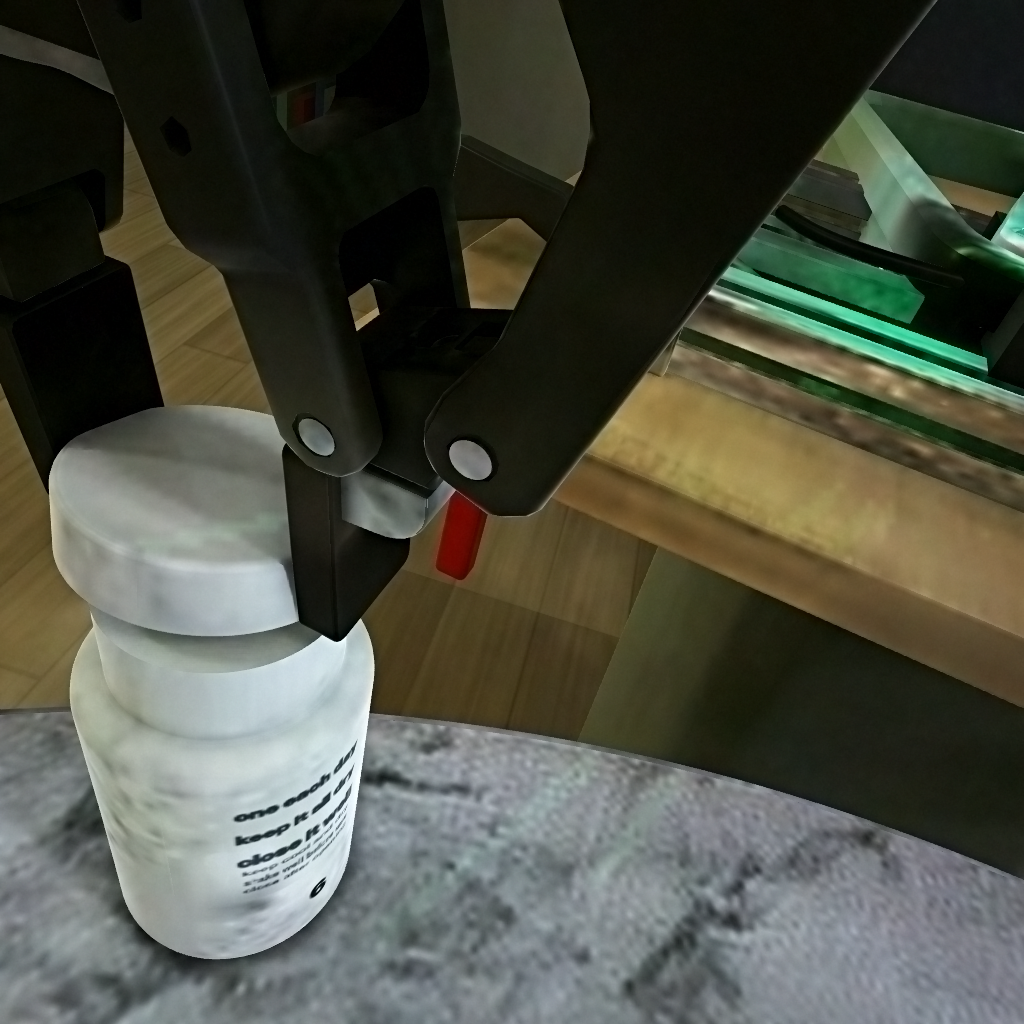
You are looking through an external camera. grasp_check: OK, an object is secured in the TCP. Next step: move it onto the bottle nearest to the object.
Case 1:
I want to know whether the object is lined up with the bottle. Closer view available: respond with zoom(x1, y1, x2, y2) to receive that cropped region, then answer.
zoom(0, 320, 540, 860)
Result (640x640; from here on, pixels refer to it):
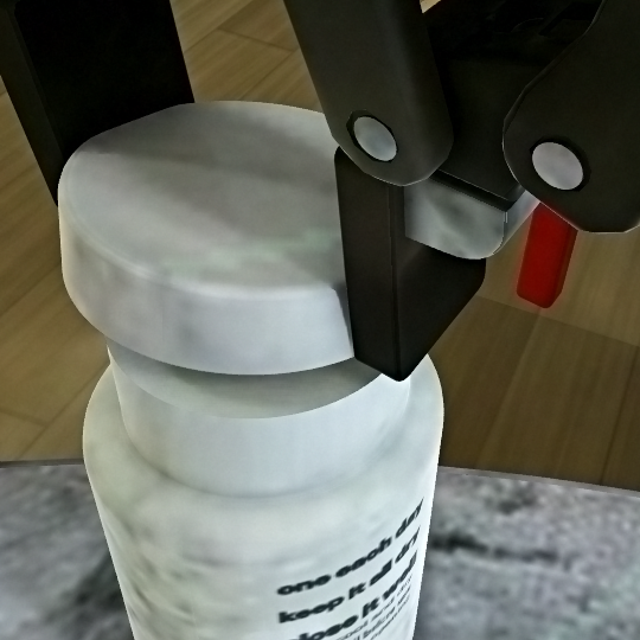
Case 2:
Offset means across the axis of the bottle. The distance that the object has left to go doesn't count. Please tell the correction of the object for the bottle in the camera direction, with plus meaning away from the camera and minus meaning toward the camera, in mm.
-4 mm
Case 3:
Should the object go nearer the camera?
Yes
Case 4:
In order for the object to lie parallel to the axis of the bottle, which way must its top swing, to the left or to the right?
Left
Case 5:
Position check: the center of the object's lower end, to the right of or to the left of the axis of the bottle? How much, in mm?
Left, 1 mm
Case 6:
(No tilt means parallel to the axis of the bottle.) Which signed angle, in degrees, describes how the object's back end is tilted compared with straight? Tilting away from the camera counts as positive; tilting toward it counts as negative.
+5°
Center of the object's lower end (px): [258, 259]
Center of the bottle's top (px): [268, 301]
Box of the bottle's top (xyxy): [103, 209, 415, 417]
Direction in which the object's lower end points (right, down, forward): [-0.26, 0.82, 0.52]
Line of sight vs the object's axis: 53 degrees
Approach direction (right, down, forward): [-0.20, 0.76, 0.62]
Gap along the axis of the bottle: 4 mm
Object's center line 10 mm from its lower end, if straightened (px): [255, 204]
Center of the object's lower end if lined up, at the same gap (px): [267, 280]
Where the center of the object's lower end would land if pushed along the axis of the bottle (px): [259, 280]
